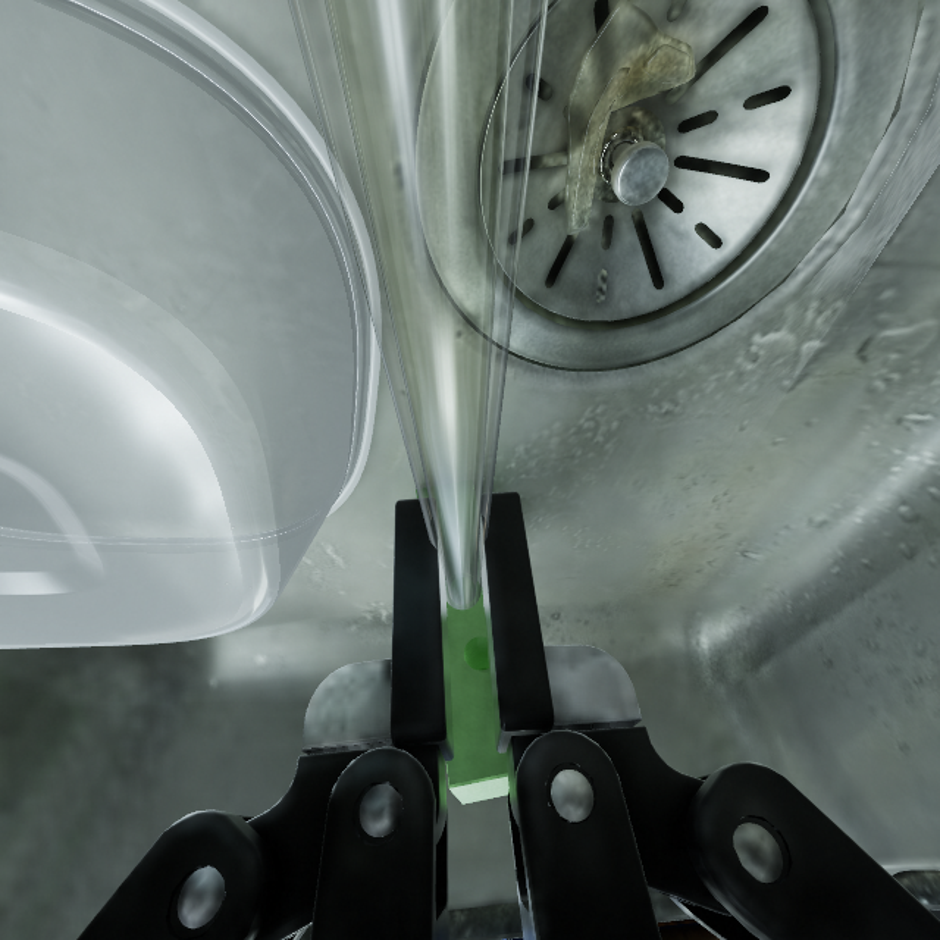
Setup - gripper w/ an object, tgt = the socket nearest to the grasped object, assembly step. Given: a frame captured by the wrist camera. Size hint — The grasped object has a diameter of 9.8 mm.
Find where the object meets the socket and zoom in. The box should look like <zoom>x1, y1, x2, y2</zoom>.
<zoom>350, 460, 610, 720</zoom>
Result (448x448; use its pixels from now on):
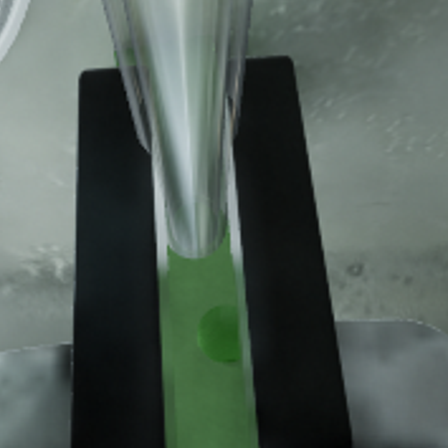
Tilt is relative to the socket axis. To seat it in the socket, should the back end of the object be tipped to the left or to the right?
left
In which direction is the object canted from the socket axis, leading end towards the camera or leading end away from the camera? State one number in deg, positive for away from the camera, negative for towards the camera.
15
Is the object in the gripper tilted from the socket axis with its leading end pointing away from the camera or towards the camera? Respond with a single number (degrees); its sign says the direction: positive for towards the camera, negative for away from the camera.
-15
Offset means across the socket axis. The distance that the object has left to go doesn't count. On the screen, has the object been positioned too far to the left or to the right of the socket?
It has been positioned too far to the left.
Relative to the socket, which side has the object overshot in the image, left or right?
Left
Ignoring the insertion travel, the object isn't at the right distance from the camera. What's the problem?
It's too far from the camera.
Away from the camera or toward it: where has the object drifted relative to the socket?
Away from it
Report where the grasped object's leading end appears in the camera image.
(194, 226)
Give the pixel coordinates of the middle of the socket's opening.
(225, 333)
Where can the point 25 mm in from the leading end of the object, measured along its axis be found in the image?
(191, 187)
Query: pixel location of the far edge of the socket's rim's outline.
(220, 305)
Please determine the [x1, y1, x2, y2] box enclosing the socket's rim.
[197, 304, 254, 363]
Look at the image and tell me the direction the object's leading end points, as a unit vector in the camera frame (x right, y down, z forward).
[0.00, 0.43, 0.90]
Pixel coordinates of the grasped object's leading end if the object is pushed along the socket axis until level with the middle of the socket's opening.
(210, 307)
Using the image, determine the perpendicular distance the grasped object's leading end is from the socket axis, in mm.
5.5
